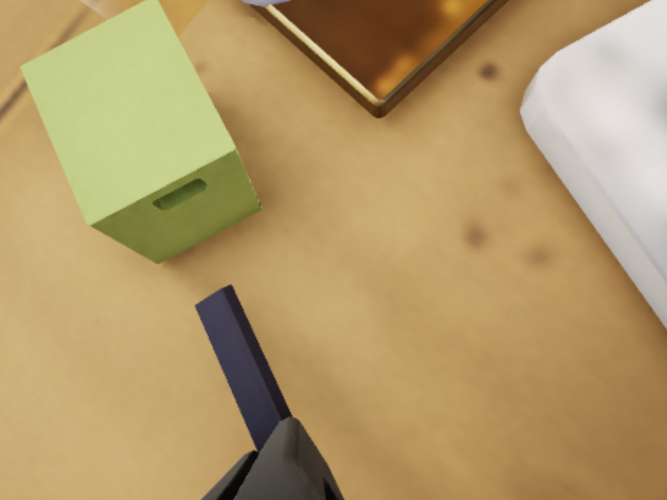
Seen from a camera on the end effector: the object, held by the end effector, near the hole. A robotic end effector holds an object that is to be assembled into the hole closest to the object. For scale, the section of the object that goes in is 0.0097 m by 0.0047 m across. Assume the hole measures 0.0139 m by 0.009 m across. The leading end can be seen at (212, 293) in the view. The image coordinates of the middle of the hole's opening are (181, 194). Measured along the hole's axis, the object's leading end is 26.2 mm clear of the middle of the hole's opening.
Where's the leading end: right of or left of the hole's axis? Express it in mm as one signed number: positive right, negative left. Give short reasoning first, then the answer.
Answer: Leading end at (212, 293), hole at (181, 194)
Gap along the axis ≈ 26.2 mm
Pushed straight in, it lands at (166, 196)
Its miss has a component of 14.4 px left
Scale that way ≈ 4.14 px/mm
Offset = 14.4 / 4.14 = 3.5 mm
=> -3.5
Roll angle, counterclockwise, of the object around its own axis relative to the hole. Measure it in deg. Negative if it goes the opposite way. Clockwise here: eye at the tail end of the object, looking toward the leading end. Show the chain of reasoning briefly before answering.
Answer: Across its leading end, its midline runs from (198, 303) to (226, 284)
Matched to the hole, that would run from (193, 302) to (231, 284)
So it's rolled about 29° counterclockwise
=> 29
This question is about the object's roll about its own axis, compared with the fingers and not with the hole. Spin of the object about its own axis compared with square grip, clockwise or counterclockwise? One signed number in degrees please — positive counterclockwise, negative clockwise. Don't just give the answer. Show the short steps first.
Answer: Across its leading end, its midline runs from (198, 303) to (226, 284)
Square in the fingers, that would run from (194, 303) to (230, 284)
So it's rolled about 19° counterclockwise
=> 19
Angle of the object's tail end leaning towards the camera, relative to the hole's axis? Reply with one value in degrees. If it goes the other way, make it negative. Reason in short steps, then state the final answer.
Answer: If it were straight, the object would be seen about 78° from end-on
It's seen about 78° from end-on
Its tail end leans 78 - 78 = 0°
=> 0
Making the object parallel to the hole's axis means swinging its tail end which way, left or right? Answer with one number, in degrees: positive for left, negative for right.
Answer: -1
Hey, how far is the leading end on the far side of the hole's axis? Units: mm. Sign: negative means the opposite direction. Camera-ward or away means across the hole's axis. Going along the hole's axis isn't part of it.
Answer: -2.8
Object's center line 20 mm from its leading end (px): (249, 375)
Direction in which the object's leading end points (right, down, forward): [-0.43, -0.86, 0.28]
